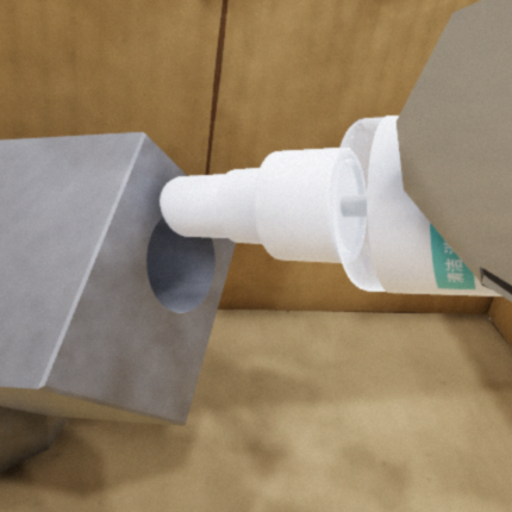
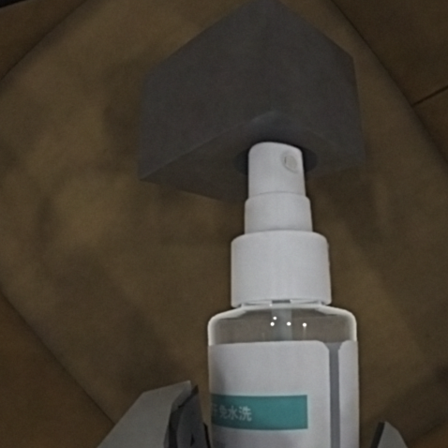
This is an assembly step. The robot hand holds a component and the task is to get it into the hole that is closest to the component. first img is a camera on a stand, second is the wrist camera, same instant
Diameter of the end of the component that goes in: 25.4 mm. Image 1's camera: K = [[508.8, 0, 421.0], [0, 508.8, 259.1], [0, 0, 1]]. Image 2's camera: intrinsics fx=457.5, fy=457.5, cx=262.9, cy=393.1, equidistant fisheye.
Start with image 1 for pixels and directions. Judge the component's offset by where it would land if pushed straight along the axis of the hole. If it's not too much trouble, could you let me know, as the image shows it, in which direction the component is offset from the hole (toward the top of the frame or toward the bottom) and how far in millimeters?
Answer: Toward the top of the frame, 13.9 mm

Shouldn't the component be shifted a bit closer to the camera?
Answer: No

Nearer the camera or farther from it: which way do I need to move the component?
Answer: Farther from it.

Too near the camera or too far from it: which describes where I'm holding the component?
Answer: Too near the camera.
